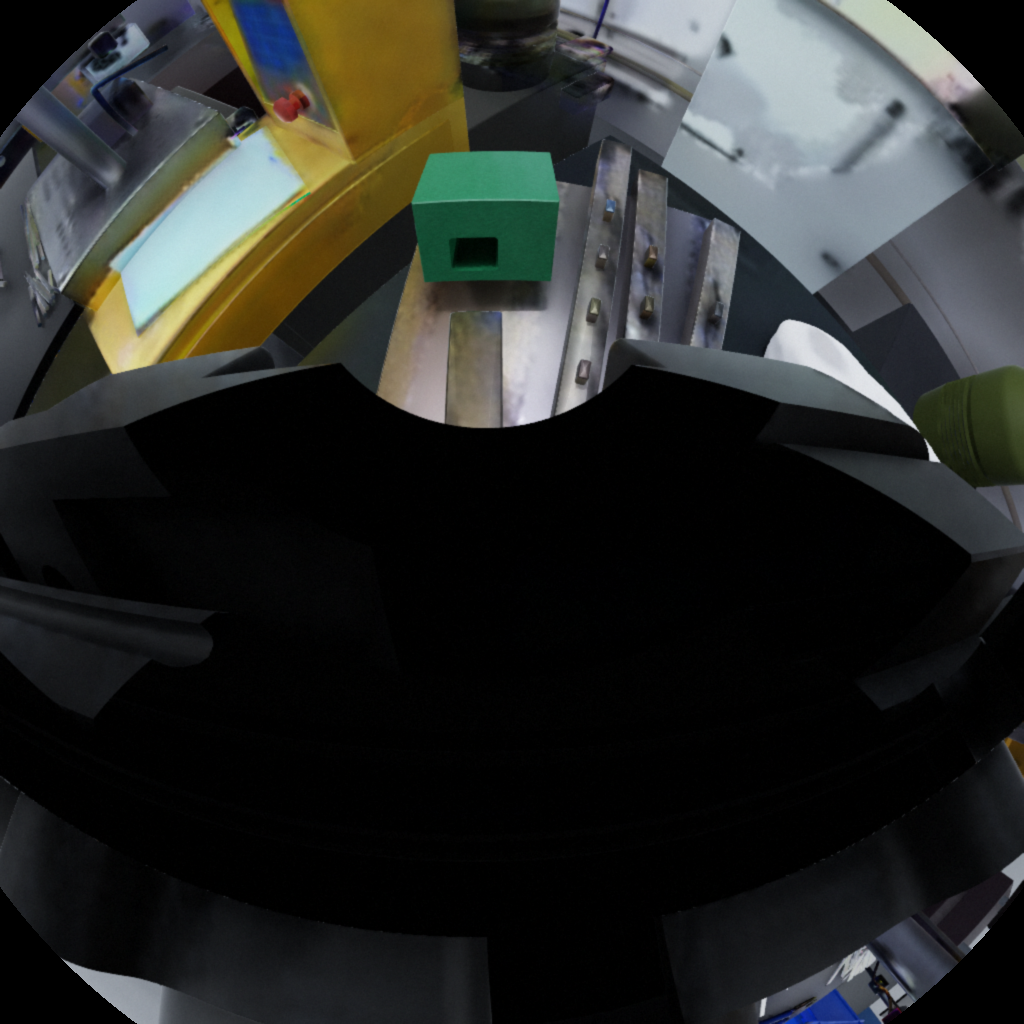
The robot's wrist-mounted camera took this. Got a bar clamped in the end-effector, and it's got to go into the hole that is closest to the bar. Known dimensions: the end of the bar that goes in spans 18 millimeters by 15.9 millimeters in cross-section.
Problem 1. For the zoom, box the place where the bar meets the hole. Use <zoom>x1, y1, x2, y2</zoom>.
<zoom>380, 230, 620, 470</zoom>
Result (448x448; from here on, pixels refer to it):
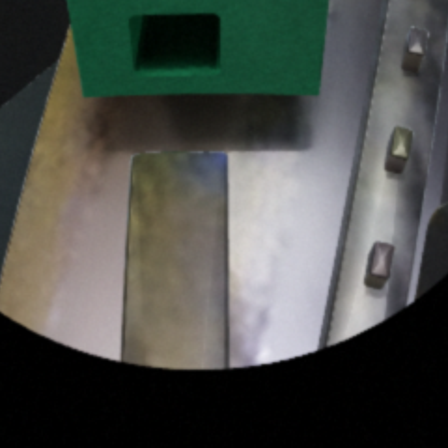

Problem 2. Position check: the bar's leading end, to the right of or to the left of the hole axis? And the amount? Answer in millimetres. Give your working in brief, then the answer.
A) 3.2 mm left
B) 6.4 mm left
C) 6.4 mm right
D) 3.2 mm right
Leading end at [181, 172], hole at [175, 45]
Gap along the axis ≈ 34.8 mm
Pushed straight in, it lands at [188, 68]
Its miss has a component of 15.0 px to the right
Scale that way ≈ 4.63 px/mm
Offset = 15.0 / 4.63 = 3.2 mm
=> D

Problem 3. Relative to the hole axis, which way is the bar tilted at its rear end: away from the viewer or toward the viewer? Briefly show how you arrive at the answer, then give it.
Leading end at [181, 172]
30 mm back along its center line: [177, 310]
If it were straight, that would be at [173, 293]
The difference has a component of 20.2 px away from the viewer
At about 3.45 px/mm, that's 20.2 / 3.45 = 5.9 mm
Its rear end leans asin(5.9 / 30) = 11° that way, so its leading end points toward the viewer
=> Away

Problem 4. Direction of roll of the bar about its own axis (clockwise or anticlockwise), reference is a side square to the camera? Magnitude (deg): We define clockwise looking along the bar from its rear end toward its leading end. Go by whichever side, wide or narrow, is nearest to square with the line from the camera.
3° anticlockwise

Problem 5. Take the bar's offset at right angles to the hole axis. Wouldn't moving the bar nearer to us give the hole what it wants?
Yes

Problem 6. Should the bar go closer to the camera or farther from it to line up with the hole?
Closer

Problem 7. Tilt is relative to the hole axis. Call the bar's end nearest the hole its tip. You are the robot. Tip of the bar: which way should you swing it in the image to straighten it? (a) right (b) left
a

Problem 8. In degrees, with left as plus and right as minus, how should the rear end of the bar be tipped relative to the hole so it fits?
+2°
